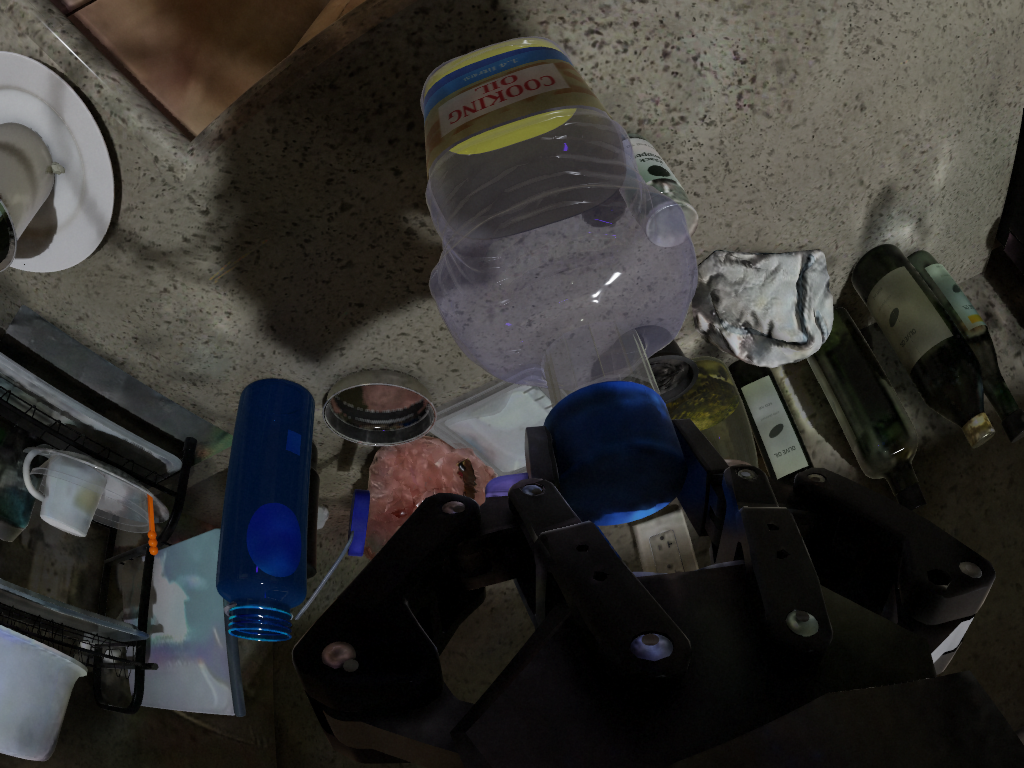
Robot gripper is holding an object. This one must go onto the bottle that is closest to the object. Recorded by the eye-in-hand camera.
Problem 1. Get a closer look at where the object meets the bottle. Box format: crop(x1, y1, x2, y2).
crop(460, 360, 690, 590)
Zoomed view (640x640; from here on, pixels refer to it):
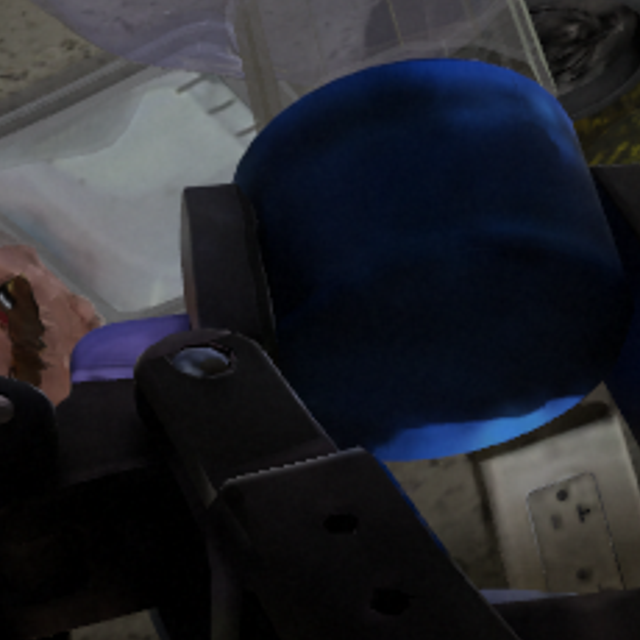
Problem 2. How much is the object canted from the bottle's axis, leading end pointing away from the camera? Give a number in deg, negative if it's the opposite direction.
9
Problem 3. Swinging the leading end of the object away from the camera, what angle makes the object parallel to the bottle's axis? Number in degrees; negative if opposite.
-9
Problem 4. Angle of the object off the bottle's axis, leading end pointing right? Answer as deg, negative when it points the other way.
1
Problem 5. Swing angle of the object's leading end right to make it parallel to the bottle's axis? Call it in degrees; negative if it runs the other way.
-1
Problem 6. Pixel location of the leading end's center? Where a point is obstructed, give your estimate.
(403, 177)
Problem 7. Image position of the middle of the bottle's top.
(411, 131)
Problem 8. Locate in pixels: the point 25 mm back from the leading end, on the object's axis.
(445, 355)
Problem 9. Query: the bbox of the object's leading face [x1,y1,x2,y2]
[228, 52, 573, 283]
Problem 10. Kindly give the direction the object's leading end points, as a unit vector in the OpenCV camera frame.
[-0.07, -0.71, 0.70]
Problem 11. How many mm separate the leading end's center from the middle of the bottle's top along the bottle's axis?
5.7 mm
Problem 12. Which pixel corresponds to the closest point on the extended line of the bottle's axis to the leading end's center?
(422, 171)
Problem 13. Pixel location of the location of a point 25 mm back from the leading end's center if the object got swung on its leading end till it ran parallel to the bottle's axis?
(453, 369)
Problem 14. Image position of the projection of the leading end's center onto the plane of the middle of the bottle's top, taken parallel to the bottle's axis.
(392, 137)
